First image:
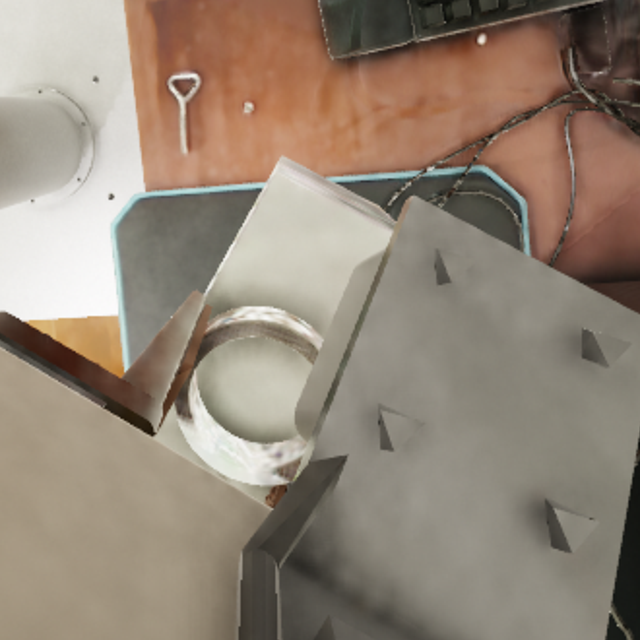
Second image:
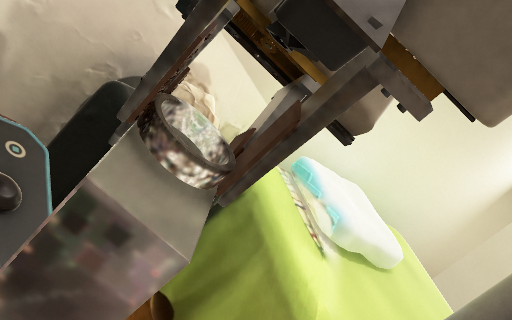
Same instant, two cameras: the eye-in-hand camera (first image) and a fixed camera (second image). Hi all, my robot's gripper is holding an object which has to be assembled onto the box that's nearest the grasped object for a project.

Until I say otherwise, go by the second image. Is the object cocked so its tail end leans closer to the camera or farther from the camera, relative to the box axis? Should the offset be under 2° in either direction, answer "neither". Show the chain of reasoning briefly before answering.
Leading end at [178, 150]
10 mm back along its center line: [193, 134]
If it were straight, that would be at [194, 134]
The difference has a component of 0.1 px farther from the camera
At about 0.88 px/mm, that's 0.1 / 0.88 = 0.1 mm
Its tail end leans asin(0.1 / 10) = 1° that way, so its leading end points closer to the camera
Final answer: neither

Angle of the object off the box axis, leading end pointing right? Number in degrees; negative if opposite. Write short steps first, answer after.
Leading end at [178, 150]
10 mm back along its center line: [193, 134]
If it were straight, that would be at [194, 134]
The difference has a component of 0.4 px left
At about 2.38 px/mm, that's 0.4 / 2.38 = 0.2 mm
Its tail end leans asin(0.2 / 10) = 1° that way, so its leading end points right
Final answer: 1

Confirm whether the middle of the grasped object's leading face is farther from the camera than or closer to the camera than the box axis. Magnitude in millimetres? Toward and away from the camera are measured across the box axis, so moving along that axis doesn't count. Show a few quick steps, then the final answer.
The second image: leading end at [178, 150], box at [173, 164]
The first image: leading end at [260, 382], box at [265, 355]
Let g be the gap along the axis, d the offset away from the second image's camera, and s the offset to the right in the second image
s ≈ -2.6 mm
In the second image it looks 5.8 mm out along the axis: 0.9 g + 0.43 d = 5.8
In the first image it looks 7.3 mm out along the axis: 0.42 g + 0.82 d - 0.39 s = 7.3
Solving: g = 3.7 mm, d = 5.8 mm
Final answer: Farther, 5.8 mm
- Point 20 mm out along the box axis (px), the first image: [259, 390]
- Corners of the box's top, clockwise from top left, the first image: [273, 167], [428, 251], [257, 533], [120, 447]
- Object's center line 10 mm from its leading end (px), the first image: [257, 401]
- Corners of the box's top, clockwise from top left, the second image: [160, 95], [229, 158], [193, 264], [85, 173]
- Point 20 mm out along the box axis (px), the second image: [205, 132]
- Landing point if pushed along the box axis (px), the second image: [173, 155]
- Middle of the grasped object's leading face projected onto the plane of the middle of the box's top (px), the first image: [261, 376]
